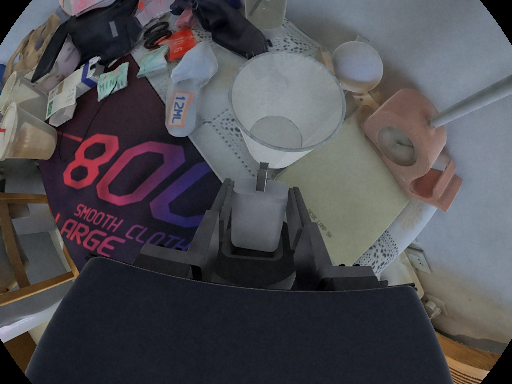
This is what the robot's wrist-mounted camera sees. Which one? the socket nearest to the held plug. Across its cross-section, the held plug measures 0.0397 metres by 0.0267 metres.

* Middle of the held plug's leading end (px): (255, 239)
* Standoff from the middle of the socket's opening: 2.2 mm
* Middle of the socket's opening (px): (253, 242)
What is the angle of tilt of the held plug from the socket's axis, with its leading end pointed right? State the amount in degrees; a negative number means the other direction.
-1
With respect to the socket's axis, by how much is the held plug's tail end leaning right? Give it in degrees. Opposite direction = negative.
1
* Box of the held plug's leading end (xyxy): [232, 228, 277, 252]
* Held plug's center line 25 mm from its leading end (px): (257, 217)
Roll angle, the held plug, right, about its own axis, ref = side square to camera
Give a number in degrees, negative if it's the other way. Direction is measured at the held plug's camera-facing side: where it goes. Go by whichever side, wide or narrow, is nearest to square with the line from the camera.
-3
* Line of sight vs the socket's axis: 43°
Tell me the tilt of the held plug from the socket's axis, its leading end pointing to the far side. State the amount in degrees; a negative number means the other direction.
-1
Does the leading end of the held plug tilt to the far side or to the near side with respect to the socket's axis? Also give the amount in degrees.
1° to the near side
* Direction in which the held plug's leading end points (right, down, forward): [-0.08, 0.85, 0.52]
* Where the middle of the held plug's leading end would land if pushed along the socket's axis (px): (255, 241)
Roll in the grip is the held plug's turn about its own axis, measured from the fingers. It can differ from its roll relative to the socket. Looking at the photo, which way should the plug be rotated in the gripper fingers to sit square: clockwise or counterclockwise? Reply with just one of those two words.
counterclockwise
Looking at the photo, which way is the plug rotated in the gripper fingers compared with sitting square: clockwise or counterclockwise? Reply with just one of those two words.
clockwise
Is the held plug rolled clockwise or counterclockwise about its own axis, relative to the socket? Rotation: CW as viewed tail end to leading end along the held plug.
Clockwise
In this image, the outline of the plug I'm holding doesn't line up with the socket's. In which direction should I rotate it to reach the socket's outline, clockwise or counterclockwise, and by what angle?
Counterclockwise, 5°.
